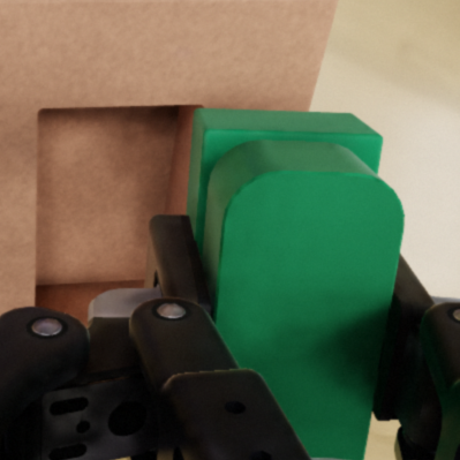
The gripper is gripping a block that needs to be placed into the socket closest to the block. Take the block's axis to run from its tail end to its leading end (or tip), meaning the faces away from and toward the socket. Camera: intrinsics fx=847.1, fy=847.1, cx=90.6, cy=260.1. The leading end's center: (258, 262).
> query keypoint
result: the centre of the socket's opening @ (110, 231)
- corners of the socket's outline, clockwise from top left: (37, 108), (204, 104), (167, 326), (34, 335)
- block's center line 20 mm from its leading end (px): (275, 301)
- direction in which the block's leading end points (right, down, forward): [0.02, -0.36, 0.93]
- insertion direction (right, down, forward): [-0.13, -0.68, 0.72]
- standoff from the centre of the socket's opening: 18 mm
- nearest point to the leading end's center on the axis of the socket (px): (123, 290)
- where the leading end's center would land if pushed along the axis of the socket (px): (235, 205)
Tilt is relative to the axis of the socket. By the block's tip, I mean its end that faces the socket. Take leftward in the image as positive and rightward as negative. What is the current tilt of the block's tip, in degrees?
-2°
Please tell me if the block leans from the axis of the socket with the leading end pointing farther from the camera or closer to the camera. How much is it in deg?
23° farther
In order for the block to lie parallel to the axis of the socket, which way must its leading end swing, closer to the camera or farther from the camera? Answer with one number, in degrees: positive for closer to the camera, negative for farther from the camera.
23
